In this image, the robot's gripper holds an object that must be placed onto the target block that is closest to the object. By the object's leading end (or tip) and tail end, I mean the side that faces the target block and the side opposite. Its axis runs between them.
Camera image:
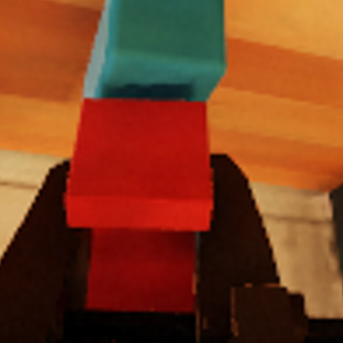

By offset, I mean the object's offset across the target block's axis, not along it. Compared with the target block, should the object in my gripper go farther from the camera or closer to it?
It should go closer to the camera.
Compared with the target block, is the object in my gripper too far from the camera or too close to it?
It's too far from the camera.
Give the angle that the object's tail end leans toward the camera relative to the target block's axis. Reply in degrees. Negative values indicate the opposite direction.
+18
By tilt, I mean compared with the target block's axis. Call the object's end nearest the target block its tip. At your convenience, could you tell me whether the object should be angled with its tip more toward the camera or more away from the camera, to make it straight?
Toward
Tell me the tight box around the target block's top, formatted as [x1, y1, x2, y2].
[77, 58, 228, 165]
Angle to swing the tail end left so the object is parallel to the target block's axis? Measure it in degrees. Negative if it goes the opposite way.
-1
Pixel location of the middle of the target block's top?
(143, 120)
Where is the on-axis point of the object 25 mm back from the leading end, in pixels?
(139, 267)
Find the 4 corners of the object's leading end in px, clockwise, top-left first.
(82, 96), (207, 99), (193, 247), (94, 244)
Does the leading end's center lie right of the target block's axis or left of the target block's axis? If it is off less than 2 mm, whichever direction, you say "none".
none
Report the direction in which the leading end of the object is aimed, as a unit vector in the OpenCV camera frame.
[0.01, -0.60, 0.80]
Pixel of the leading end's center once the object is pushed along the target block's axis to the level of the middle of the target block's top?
(145, 130)
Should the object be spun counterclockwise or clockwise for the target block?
Clockwise
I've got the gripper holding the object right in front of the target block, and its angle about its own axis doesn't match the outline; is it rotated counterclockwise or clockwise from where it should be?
It's rotated 12° counterclockwise from where it should be.
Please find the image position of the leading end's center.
(144, 180)
